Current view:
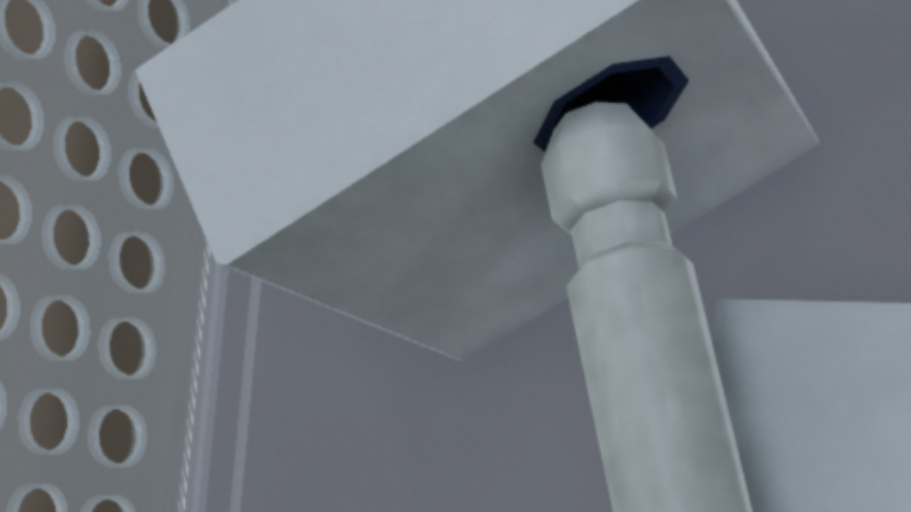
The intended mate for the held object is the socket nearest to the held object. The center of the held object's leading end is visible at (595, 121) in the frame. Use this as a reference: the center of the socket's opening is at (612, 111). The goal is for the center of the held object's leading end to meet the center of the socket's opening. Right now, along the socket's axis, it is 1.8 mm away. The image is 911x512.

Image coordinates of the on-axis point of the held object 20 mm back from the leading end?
(634, 296)
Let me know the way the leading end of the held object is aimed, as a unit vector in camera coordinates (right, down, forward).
[-0.22, -0.92, 0.31]
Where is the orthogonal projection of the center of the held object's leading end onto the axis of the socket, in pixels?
(619, 124)
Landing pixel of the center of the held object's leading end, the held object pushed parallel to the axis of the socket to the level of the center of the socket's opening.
(588, 107)
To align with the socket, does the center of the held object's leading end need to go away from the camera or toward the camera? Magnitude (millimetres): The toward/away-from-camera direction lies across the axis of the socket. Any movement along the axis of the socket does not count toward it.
3.3 mm away
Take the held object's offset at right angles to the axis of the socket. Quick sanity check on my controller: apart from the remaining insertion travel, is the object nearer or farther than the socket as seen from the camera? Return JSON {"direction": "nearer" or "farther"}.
{"direction": "nearer"}
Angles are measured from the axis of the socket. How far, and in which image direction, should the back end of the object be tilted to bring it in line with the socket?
14° to the right
